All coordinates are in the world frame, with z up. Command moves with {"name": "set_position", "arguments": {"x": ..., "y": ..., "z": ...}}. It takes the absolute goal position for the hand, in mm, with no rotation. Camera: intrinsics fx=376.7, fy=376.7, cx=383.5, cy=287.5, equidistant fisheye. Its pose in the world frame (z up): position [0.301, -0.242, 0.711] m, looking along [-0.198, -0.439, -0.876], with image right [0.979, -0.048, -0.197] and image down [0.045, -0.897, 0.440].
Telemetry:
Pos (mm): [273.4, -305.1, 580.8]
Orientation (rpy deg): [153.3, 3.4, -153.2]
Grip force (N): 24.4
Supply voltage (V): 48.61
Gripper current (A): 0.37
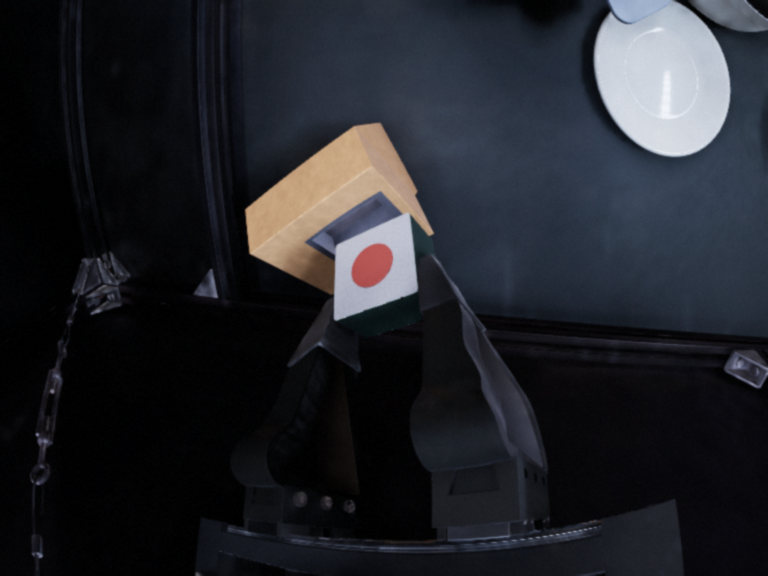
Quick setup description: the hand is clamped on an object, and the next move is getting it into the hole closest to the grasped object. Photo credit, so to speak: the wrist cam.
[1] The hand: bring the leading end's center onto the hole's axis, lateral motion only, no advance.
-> {"name": "set_position", "arguments": {"x": 264.5, "y": -315.1, "z": 578.5}}

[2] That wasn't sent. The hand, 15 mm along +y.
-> {"name": "set_position", "arguments": {"x": 273.4, "y": -290.1, "z": 580.8}}
